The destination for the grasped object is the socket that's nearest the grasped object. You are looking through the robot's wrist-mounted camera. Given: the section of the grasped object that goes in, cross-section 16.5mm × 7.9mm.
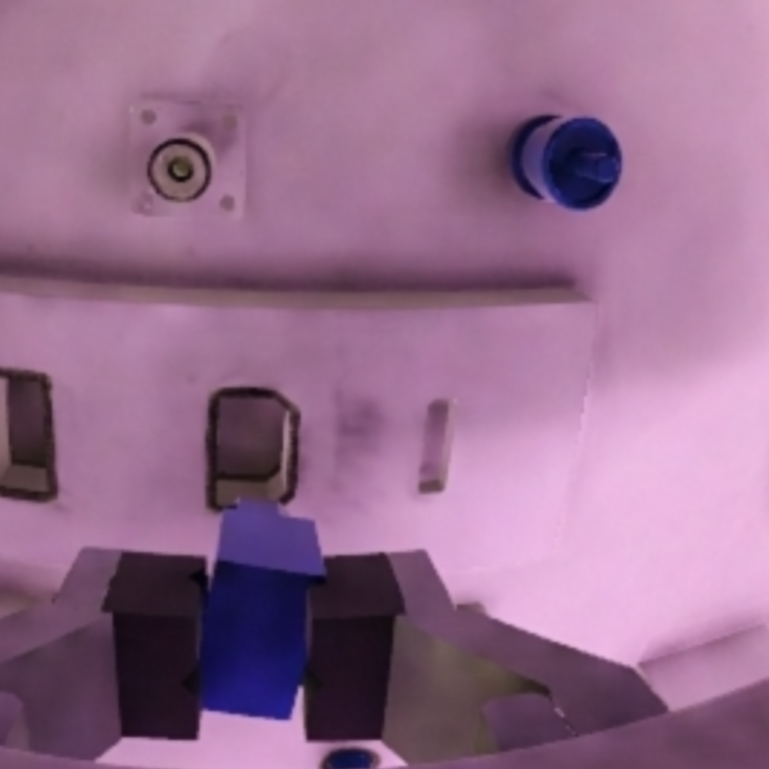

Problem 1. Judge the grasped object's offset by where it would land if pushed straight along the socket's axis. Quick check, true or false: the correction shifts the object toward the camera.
True
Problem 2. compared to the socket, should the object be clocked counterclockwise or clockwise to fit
counterclockwise
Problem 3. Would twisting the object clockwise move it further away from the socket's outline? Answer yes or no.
Yes
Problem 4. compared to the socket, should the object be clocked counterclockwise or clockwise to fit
counterclockwise
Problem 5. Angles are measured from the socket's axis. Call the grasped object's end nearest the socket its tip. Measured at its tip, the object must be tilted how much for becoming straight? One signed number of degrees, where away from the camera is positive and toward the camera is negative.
-10°
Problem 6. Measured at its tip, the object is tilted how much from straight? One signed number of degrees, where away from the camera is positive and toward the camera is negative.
+10°
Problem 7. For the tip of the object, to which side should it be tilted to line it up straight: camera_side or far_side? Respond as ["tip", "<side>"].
["tip", "camera_side"]
